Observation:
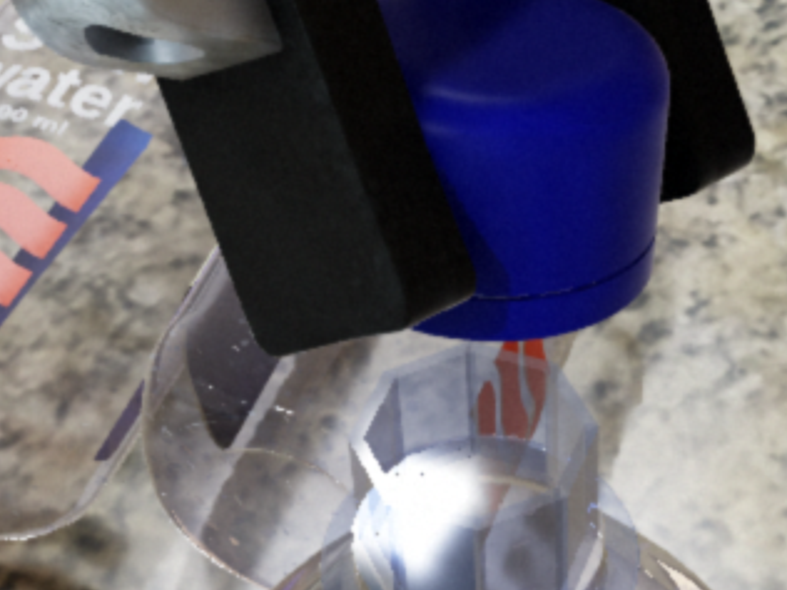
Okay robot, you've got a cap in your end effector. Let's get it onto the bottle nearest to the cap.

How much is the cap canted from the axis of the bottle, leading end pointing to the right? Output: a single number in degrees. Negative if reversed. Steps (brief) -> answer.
Leading end at (485,253)
20 mm back along its center line: (494,39)
If it were straight, that would be at (477,71)
The difference has a component of 18.8 px to the right
At about 12.45 px/mm, that's 18.8 / 12.45 = 1.5 mm
Its top leans asin(1.5 / 20) = 4° that way, so its leading end points to the left
Answer: -4
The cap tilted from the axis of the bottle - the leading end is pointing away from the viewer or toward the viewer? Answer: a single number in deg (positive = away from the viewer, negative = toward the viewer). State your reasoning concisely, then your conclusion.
If it were straight, the cap would be seen about 46° from end-on
It's seen about 60° from end-on
Its top leans 60 - 46 = 14° away from the viewer, so its leading end points toward the viewer
Answer: -14
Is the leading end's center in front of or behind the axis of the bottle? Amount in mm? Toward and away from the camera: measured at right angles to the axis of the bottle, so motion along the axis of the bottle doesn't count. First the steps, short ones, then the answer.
Leading end at (485,253), bottle at (473,432)
Gap along the axis ≈ 24.4 mm
Pushed straight on, it lands at (493,437)
Its miss has a component of 6.7 px toward the viewer
Scale that way ≈ 7.89 px/mm
Offset = 6.7 / 7.89 = 0.8 mm
Answer: in front, 0.8 mm
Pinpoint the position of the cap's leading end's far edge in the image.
(477,173)
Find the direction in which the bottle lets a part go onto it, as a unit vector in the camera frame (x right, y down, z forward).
[-0.01, 0.65, 0.76]
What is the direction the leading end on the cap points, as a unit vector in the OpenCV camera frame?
[-0.07, 0.81, 0.58]
